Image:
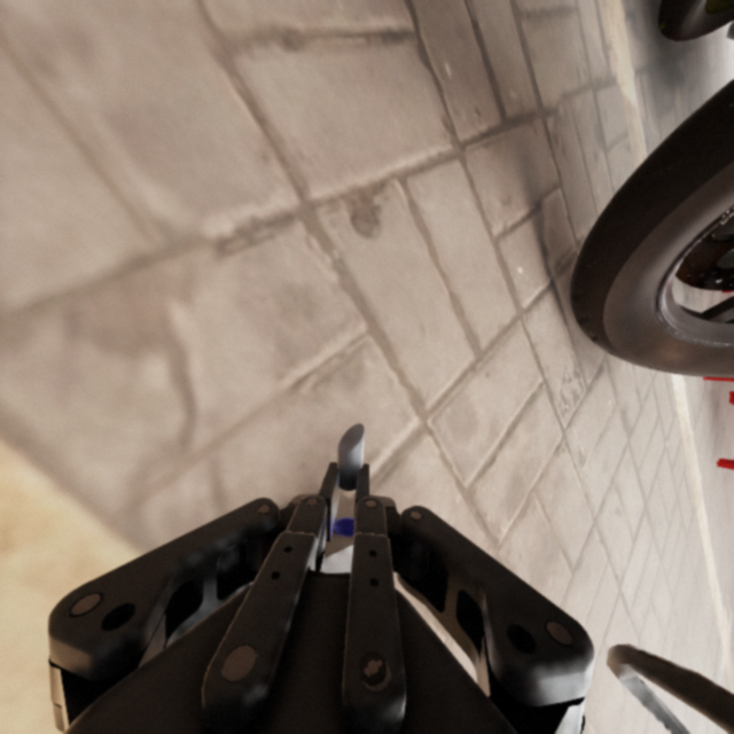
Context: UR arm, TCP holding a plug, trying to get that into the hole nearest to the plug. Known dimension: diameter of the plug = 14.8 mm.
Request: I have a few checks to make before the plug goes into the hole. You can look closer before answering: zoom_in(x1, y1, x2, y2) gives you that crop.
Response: zoom_in(240, 380, 440, 580)
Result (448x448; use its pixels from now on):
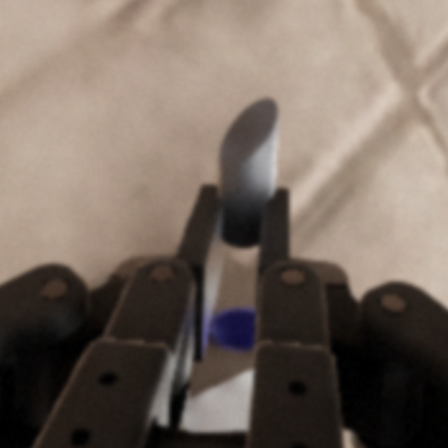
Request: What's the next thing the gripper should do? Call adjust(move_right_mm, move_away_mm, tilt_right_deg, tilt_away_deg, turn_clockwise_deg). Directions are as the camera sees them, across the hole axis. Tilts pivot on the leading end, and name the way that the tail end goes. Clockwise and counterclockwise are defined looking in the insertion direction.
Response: adjust(0.5, -1.6, 0, 10, 0)
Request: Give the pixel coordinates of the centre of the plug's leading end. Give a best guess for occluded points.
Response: [243, 235]
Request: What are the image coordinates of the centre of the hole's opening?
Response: [241, 328]
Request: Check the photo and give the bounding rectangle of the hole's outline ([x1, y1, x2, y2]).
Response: [211, 310, 270, 347]
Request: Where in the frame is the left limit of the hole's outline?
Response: [211, 327]
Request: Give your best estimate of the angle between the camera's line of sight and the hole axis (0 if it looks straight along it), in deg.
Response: 59
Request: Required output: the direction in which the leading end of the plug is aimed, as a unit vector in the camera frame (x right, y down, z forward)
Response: [-0.05, 0.99, 0.16]
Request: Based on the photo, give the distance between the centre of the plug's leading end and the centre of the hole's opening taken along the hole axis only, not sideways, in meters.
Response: 0.0231
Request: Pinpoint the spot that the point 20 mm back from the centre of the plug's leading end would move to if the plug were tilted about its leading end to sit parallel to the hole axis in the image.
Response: [247, 159]
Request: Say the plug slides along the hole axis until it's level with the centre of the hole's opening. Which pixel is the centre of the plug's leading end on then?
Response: [239, 324]
